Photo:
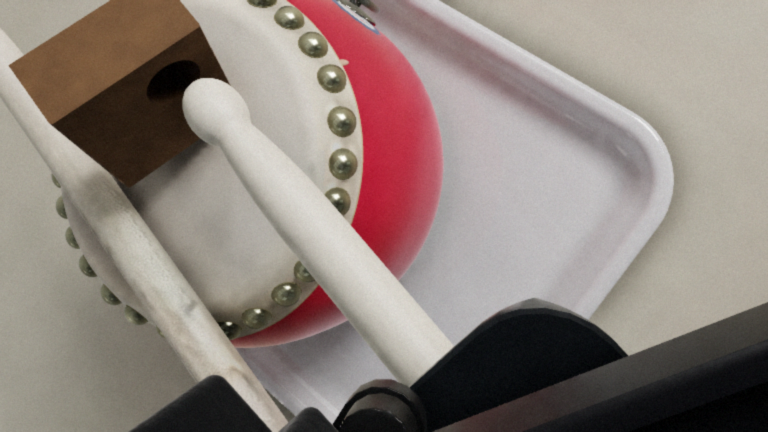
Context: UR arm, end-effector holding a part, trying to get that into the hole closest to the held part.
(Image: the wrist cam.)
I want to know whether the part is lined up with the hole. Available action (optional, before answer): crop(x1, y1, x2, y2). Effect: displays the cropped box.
crop(80, 0, 370, 290)
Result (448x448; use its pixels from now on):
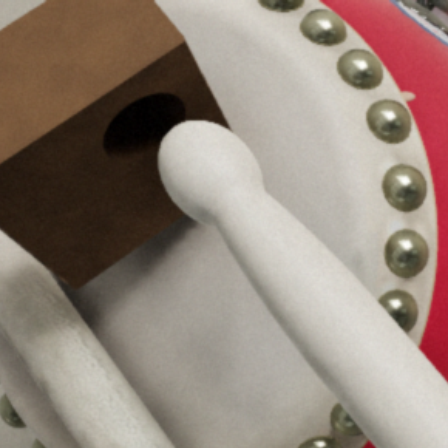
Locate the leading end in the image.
(176, 132)
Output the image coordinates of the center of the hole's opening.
(145, 128)
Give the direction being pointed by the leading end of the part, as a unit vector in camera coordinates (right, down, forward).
[-0.64, -0.73, 0.24]
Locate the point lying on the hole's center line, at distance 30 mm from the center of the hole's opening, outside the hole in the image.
(247, 257)
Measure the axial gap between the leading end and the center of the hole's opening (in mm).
6.5
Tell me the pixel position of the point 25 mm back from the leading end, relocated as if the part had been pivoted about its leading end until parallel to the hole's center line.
(264, 243)
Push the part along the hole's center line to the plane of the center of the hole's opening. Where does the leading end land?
(154, 105)
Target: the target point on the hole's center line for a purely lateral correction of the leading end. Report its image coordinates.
(166, 155)
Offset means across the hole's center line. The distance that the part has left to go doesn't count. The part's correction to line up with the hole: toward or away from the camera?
Away
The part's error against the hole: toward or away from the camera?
Toward
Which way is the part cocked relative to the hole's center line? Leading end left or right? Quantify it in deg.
1 degree left
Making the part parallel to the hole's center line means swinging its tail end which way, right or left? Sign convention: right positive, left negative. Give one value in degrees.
-1
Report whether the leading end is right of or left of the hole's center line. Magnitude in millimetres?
3.5 mm right
